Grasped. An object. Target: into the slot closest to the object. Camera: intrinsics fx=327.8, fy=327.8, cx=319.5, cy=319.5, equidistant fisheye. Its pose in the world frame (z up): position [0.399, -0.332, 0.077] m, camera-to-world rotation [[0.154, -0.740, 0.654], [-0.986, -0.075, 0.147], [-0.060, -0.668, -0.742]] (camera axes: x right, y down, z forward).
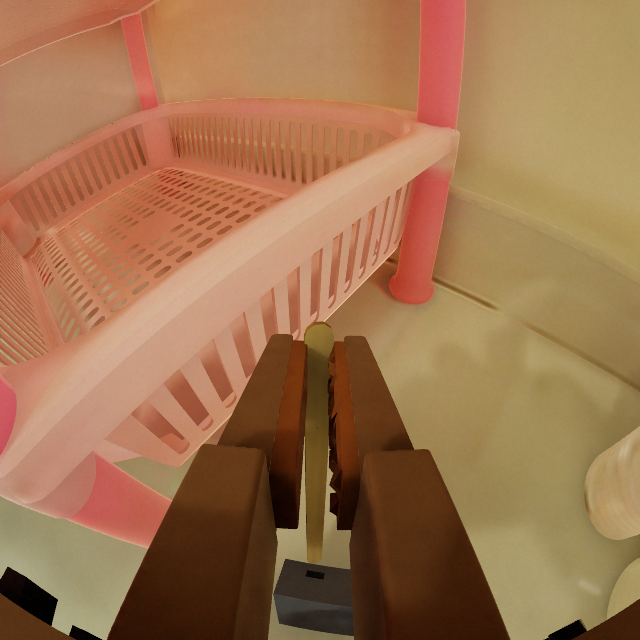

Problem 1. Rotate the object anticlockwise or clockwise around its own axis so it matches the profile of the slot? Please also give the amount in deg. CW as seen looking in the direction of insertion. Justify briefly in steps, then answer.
Across its leading end, its midline runs from [308, 562] to [320, 560]
Matched to the slot, that would run from [308, 560] to [320, 562]
So it's rolled about 21° anticlockwise
So: 21° clockwise
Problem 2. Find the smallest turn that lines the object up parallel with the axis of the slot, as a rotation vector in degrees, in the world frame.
[-1, 8, 0]
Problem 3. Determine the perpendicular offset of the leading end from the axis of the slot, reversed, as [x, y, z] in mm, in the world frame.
[-0.1, -0.6, 0.0]
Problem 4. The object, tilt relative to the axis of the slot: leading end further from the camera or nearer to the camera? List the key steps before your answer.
If it were straight, the object would be seen about 30° from end-on
It's seen about 23° from end-on
Its tail end leans 30 - 23 = 7° nearer to the camera, so its leading end points further from the camera
So: further
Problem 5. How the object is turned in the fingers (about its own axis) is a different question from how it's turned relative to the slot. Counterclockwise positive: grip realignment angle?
-11°
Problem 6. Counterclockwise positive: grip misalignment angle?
+11°
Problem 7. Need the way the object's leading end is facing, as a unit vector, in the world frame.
[-0.40, 0.01, -0.92]
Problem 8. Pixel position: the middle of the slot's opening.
[315, 574]
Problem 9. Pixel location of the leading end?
[314, 561]
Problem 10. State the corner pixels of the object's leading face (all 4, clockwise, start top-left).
[308, 561], [319, 559], [320, 562], [308, 563]
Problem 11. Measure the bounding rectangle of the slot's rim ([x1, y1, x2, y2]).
[305, 570, 324, 579]
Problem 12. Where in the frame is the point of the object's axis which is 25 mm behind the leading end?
[314, 535]
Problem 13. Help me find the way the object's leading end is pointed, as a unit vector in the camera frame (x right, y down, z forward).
[-0.02, 0.91, 0.42]
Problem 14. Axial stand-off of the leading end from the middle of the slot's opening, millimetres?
12.2 mm
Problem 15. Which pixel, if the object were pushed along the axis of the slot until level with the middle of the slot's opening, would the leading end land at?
[313, 574]
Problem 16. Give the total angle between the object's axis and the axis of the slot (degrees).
8
